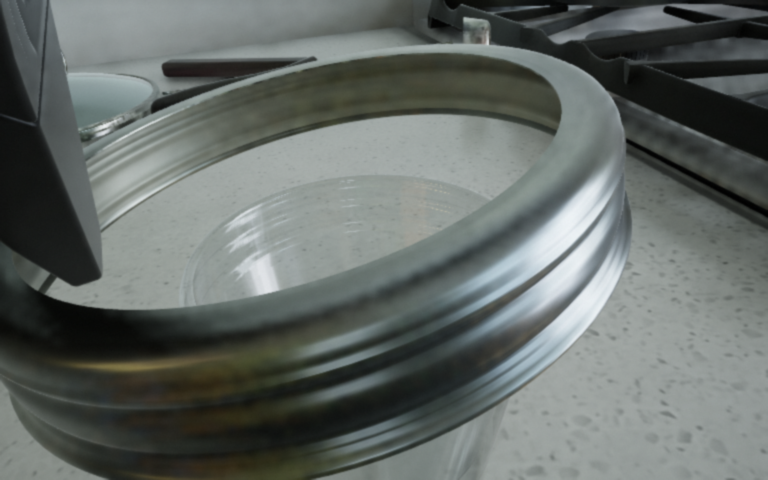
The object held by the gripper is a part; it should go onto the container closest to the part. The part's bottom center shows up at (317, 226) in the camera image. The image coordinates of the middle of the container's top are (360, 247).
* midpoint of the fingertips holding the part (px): (40, 282)
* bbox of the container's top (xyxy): [179, 172, 539, 378]
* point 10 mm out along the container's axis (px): (356, 210)
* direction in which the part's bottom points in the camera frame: [0.20, 0.82, 0.53]
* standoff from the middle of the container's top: 26.7 mm
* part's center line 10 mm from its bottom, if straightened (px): (309, 168)
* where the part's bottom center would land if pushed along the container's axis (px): (334, 352)

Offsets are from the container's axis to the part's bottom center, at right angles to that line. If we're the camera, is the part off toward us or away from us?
toward us

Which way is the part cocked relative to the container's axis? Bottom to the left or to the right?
right
